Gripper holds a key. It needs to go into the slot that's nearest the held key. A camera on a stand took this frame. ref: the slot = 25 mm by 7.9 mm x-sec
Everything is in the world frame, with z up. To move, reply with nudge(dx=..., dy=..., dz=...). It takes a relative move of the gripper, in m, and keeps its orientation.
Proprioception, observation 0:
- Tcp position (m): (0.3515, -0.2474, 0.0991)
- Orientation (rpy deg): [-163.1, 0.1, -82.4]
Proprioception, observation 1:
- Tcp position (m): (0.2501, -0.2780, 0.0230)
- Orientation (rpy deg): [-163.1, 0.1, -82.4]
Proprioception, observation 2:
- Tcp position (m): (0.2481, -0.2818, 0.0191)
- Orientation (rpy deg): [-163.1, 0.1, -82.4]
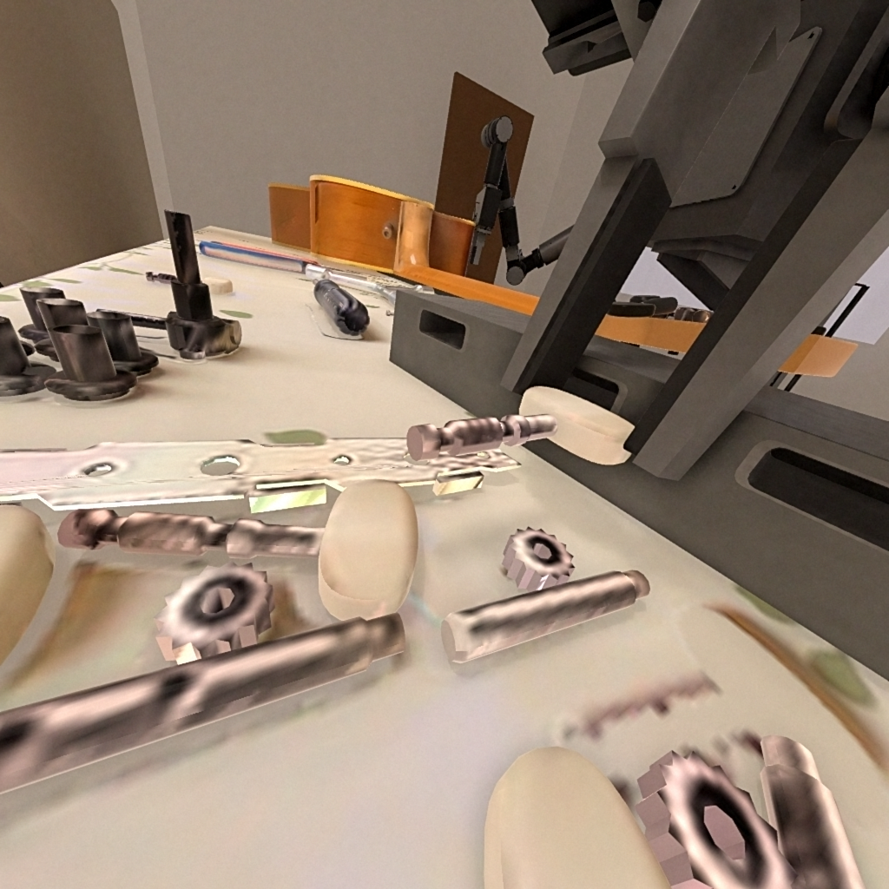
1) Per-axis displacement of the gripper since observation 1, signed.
(-0.0020, -0.0038, -0.0039)
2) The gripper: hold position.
nudge(dx=0.0000, dy=0.0000, dz=0.0000)
